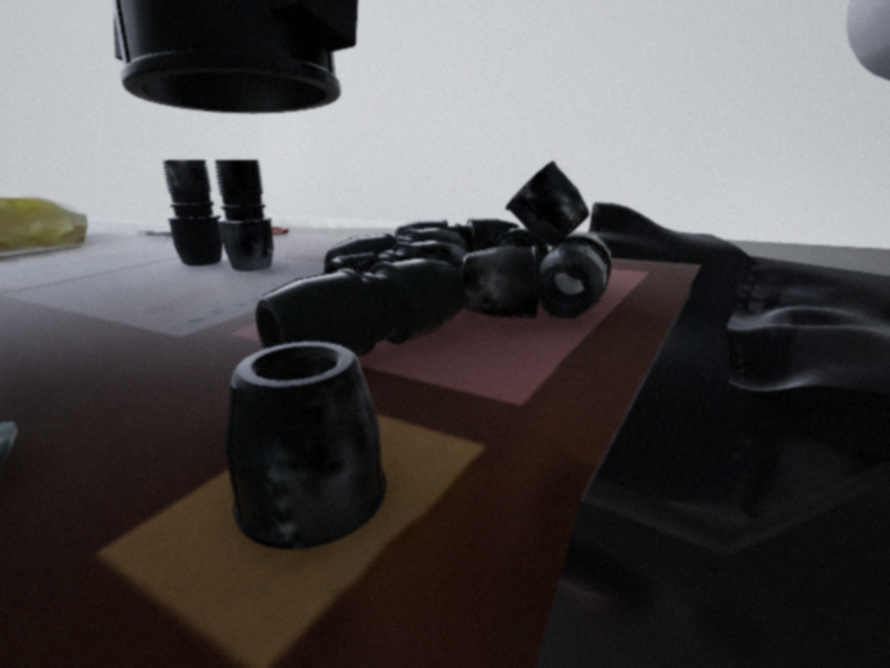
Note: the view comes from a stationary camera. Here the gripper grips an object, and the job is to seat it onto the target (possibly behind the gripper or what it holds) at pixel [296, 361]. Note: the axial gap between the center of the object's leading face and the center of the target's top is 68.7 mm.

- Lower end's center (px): (240, 95)
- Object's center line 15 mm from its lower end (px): (230, 23)
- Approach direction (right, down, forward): [0.01, 0.94, 0.35]
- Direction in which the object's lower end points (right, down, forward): [0.04, 0.97, 0.25]
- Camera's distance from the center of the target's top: 14.6 cm
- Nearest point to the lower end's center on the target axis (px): (264, 95)
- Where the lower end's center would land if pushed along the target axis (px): (276, 363)
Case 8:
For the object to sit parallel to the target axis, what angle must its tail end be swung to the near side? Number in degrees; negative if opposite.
6
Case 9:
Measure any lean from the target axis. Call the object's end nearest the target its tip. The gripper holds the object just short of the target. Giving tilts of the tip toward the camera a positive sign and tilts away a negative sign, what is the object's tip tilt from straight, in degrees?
+6°
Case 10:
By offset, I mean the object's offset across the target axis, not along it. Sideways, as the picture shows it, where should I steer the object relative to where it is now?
Further right
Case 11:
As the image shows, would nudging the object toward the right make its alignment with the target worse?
No
